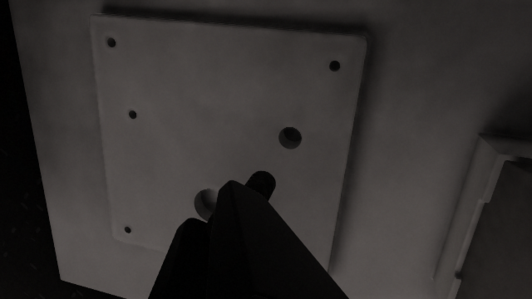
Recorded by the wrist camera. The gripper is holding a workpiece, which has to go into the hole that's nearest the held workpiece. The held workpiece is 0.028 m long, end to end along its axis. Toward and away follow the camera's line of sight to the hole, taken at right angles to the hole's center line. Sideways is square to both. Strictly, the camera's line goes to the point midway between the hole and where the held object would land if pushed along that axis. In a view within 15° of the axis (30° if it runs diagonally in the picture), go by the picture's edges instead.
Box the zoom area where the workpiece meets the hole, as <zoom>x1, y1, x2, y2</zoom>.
<zoom>230, 90, 350, 210</zoom>
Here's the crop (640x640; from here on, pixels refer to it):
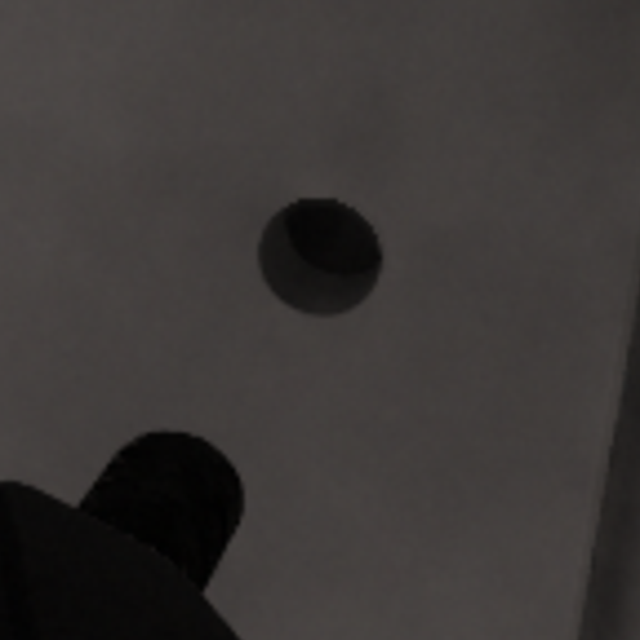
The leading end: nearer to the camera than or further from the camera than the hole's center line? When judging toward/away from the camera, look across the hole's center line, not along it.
further
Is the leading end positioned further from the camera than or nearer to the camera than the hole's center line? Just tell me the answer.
further
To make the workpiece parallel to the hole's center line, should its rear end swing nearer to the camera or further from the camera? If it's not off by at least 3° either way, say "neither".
neither
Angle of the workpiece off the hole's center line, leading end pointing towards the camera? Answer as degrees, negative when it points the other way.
0
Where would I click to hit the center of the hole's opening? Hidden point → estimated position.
x=319, y=257
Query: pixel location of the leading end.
x=175, y=491
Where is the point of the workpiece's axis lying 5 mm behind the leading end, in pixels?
x=152, y=529
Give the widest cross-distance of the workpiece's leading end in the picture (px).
142 px
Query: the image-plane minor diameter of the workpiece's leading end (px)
123 px
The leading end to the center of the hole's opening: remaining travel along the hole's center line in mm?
33 mm
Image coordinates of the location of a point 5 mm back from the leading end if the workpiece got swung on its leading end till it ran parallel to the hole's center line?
x=152, y=529
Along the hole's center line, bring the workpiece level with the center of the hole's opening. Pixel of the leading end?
x=291, y=305
